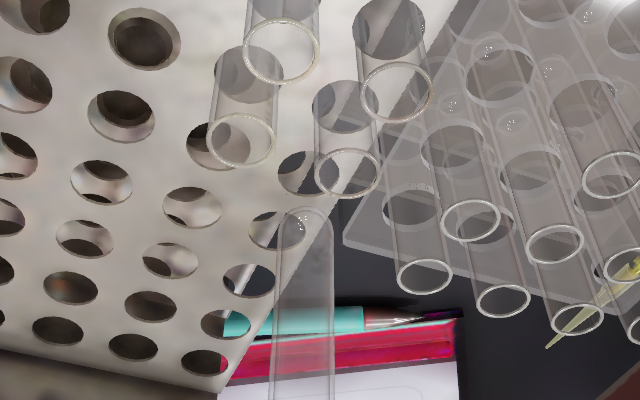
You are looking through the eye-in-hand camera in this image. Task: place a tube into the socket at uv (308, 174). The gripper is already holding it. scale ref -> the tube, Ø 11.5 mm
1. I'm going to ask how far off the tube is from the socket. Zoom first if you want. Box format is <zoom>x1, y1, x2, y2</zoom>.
<zoom>130, 0, 460, 330</zoom>
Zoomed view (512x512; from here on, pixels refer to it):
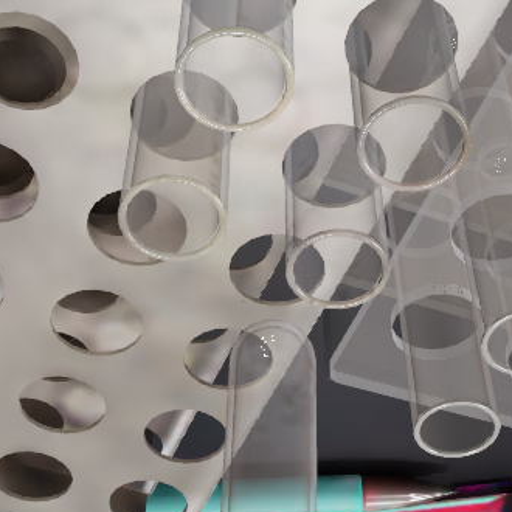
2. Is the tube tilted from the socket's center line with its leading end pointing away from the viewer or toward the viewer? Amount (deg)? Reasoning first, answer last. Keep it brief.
If it were straight, the tube would be seen about 45° from end-on
It's seen about 48° from end-on
Its back end leans 48 - 45 = 3° away from the viewer, so its leading end points toward the viewer
Final answer: Toward, 3°
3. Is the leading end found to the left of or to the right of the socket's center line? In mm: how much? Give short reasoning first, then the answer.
Leading end at (273, 330), socket at (276, 270)
Gap along the axis ≈ 2.1 mm
Pushed straight in, it lands at (273, 319)
Its miss has a component of 3.6 px to the left
Scale that way ≈ 7.37 px/mm
Offset = 3.6 / 7.37 = 0.5 mm
Final answer: Left, 0.5 mm
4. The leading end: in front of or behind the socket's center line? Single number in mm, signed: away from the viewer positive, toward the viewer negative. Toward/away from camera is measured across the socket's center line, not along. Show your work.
Leading end at (273, 330), socket at (276, 270)
Gap along the axis ≈ 2.1 mm
Pushed straight in, it lands at (273, 319)
Its miss has a component of 48.6 px away from the viewer
Scale that way ≈ 5.38 px/mm
Offset = 48.6 / 5.38 = 9.0 mm
Final answer: +9.0
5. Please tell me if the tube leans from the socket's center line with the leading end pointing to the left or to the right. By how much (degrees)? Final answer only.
Right, 1°
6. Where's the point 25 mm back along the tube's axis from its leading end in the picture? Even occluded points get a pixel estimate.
(269, 481)
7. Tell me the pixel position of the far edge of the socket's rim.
(277, 306)
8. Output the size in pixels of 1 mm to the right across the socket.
7.5
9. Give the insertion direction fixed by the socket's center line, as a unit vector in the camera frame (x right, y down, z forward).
[-0.02, -0.69, 0.72]
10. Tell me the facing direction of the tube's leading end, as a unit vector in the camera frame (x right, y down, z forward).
[0.01, -0.73, 0.68]
